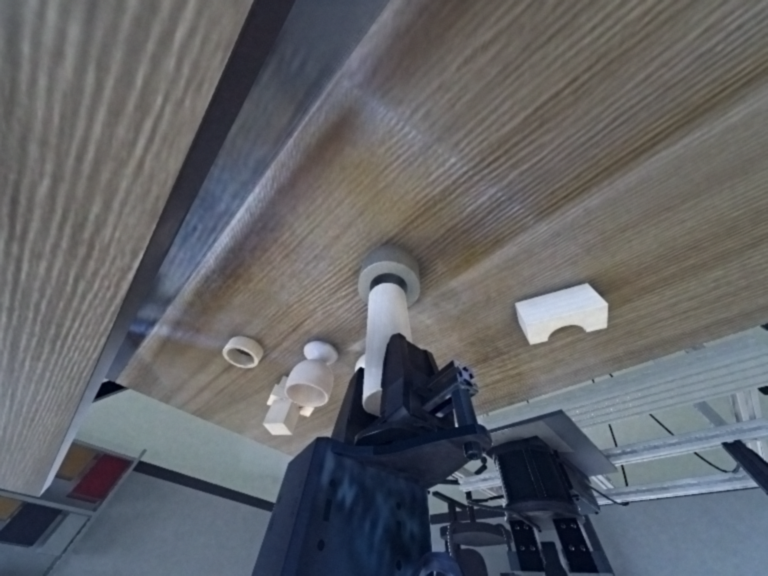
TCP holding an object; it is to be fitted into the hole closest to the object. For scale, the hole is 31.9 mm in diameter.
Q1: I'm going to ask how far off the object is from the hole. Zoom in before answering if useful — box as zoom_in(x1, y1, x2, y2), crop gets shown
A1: zoom_in(310, 250, 430, 370)
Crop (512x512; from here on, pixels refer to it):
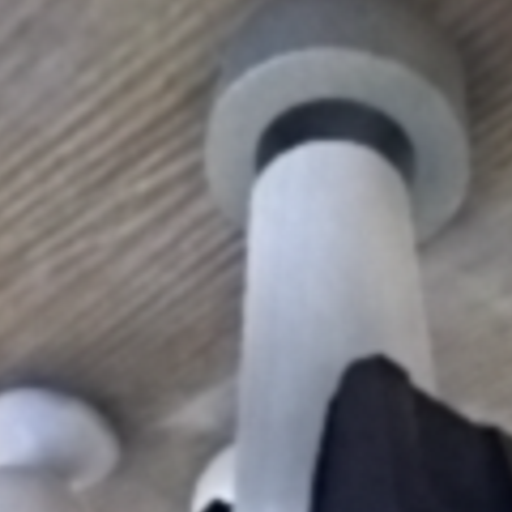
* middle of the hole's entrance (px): (335, 166)
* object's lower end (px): (329, 205)
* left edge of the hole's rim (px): (254, 159)
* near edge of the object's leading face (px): (335, 140)
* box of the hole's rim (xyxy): [254, 98, 417, 229]
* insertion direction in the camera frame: [0.07, -0.59, 0.80]
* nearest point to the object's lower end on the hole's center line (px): (333, 192)
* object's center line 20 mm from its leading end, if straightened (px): (322, 276)
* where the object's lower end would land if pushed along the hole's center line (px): (331, 180)

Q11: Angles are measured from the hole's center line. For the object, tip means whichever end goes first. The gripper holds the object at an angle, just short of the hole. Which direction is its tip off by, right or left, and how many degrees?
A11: Left, 5 degrees

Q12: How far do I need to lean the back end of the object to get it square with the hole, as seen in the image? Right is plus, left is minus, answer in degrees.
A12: -5°

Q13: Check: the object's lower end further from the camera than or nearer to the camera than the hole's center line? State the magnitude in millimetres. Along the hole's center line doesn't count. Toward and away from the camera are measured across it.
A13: 3.4 mm further

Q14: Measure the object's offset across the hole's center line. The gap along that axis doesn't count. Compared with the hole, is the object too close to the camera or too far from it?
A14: Too far
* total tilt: 5°
